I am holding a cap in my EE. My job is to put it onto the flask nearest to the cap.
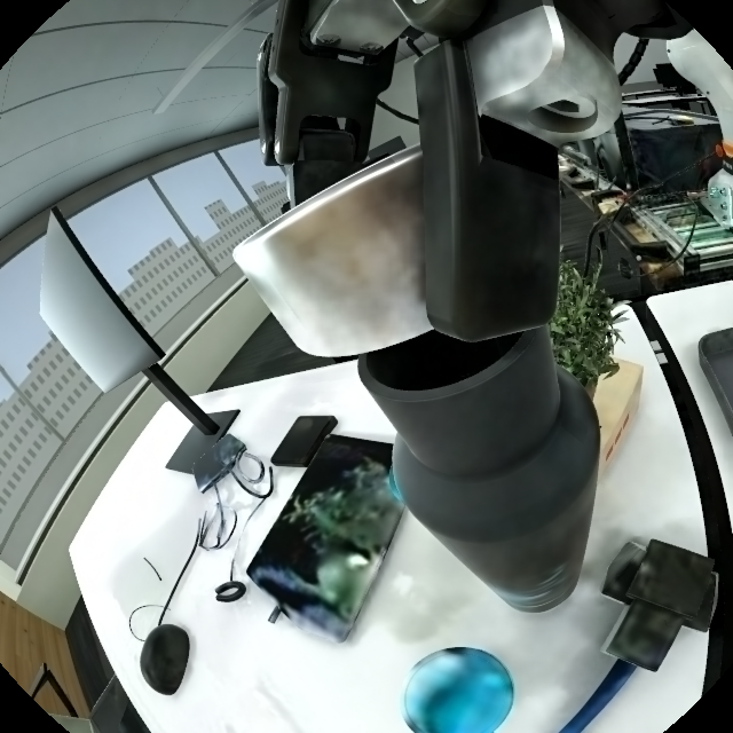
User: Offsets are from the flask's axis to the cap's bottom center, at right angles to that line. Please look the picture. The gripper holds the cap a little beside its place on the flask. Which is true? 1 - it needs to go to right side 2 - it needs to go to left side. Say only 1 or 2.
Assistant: 1
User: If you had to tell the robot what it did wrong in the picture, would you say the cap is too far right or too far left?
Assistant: I'd say it's too far left.
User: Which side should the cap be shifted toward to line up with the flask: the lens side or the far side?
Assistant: the far side
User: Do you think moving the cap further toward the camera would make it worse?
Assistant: Yes
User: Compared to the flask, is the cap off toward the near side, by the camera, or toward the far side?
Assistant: Toward the near side, 0.8 mm.
